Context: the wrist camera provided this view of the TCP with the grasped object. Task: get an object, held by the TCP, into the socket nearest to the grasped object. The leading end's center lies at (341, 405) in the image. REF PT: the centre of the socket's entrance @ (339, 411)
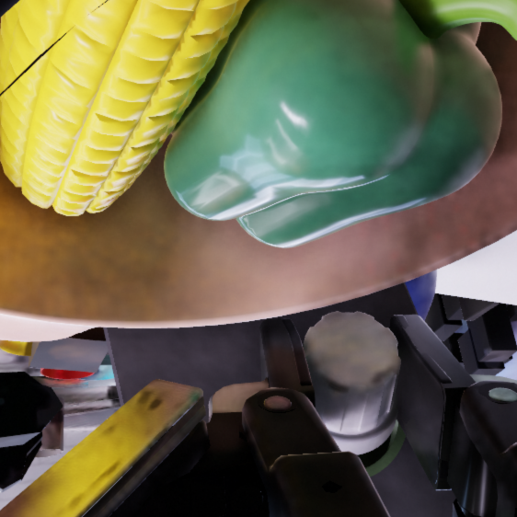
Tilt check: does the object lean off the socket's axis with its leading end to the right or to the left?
Left

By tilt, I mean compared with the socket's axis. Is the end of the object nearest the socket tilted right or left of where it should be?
left

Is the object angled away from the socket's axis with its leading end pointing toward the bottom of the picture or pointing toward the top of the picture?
Down

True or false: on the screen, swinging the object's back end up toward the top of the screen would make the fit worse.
True
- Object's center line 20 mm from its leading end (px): (350, 360)
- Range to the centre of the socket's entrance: 18.2 cm
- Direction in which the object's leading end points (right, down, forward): [0.05, 0.61, 0.79]
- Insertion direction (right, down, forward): [0.12, 0.38, 0.92]

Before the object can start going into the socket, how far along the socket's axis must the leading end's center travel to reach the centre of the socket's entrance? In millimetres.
Hard to tell from nearly end-on: about 0 to 15 mm. A side view would settle it.
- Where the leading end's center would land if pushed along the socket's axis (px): (339, 411)
